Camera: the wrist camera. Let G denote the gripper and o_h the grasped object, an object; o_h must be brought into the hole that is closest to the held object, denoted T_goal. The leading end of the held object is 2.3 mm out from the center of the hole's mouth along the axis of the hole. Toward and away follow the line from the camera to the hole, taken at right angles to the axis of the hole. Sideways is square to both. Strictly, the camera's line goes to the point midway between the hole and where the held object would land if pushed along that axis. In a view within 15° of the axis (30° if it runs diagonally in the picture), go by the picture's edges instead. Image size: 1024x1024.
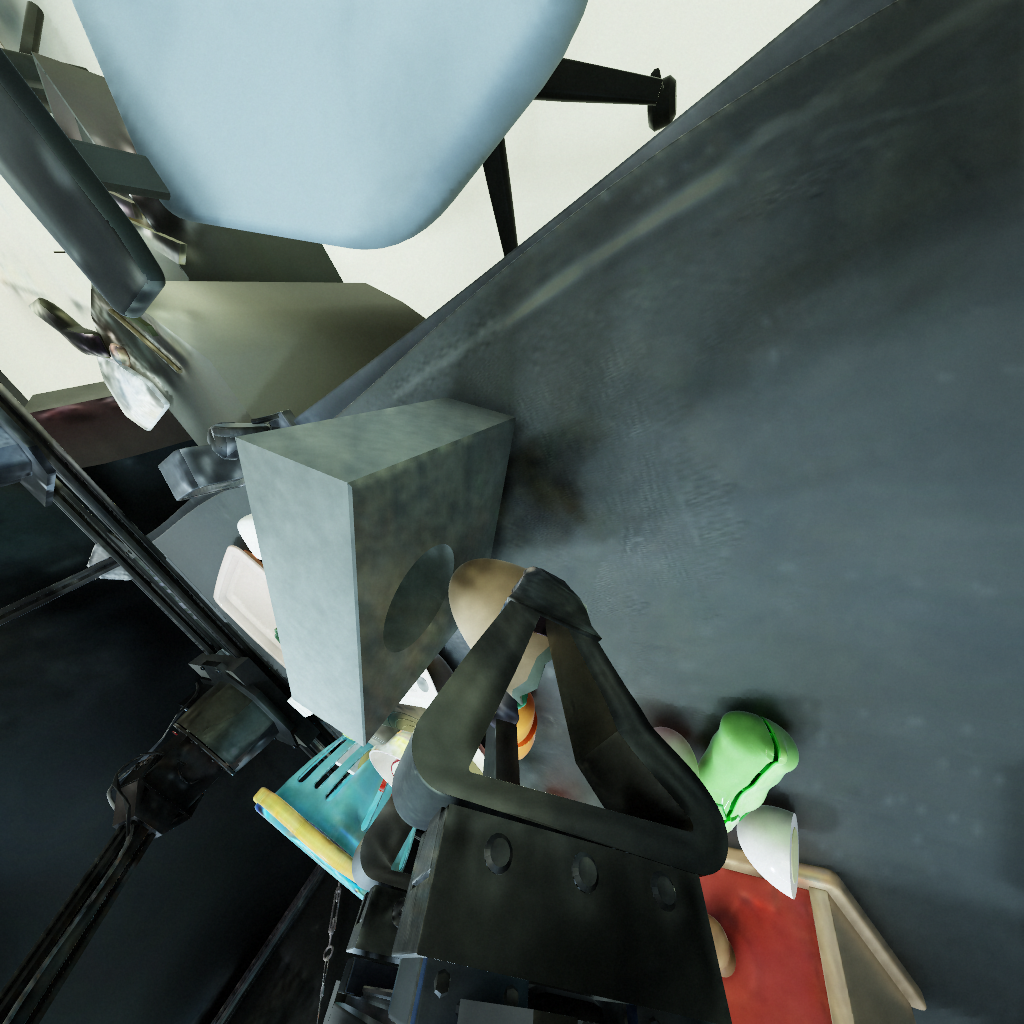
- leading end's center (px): (457, 570)
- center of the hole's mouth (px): (423, 596)
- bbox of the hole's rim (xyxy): [383, 544, 454, 652]
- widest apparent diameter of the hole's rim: 121 px
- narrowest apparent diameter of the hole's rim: 46 px
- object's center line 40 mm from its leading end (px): (532, 634)
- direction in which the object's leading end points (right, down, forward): [-0.77, -0.57, 0.28]
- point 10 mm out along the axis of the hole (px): (446, 608)
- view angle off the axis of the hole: 66°
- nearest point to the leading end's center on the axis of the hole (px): (428, 599)
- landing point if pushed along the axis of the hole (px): (452, 568)

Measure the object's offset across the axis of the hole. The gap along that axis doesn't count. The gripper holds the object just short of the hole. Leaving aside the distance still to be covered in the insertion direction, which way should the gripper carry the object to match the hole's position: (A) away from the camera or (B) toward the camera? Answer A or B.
B

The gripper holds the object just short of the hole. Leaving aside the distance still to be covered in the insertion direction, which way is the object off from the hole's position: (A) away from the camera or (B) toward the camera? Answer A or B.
A

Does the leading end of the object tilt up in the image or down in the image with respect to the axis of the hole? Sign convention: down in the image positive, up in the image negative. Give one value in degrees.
-15
